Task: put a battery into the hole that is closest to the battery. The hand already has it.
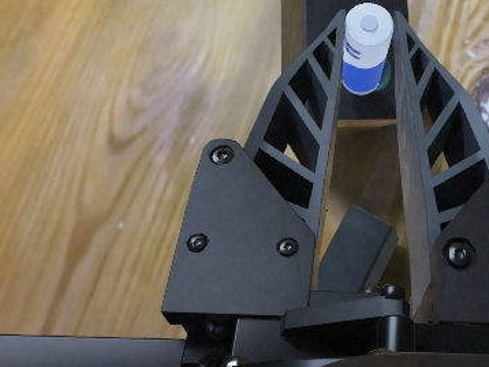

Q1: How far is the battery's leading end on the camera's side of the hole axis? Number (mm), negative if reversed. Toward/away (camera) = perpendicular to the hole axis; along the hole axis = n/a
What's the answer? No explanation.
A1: 8.1

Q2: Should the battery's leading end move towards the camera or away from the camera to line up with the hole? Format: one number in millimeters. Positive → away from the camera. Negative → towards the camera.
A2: 8.1

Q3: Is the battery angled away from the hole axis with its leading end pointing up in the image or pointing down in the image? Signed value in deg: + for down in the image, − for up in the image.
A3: 16

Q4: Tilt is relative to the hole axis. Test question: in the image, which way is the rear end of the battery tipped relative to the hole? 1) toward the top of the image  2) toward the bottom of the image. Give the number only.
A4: 1

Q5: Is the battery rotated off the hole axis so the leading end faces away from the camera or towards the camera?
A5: Away

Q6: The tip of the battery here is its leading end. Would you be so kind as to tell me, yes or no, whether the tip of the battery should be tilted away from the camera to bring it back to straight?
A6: No

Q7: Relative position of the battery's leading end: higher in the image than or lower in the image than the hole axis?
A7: Lower
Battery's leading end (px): (360, 77)
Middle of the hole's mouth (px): (370, 70)
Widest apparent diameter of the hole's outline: 41 px
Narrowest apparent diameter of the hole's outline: 36 px
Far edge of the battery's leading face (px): (377, 68)
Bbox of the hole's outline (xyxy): [351, 50, 389, 90]
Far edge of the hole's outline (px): (387, 63)
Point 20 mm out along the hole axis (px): (393, 60)
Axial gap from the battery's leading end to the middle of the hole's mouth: 6.3 mm
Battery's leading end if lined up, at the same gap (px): (377, 67)
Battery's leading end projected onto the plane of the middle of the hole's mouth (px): (354, 79)
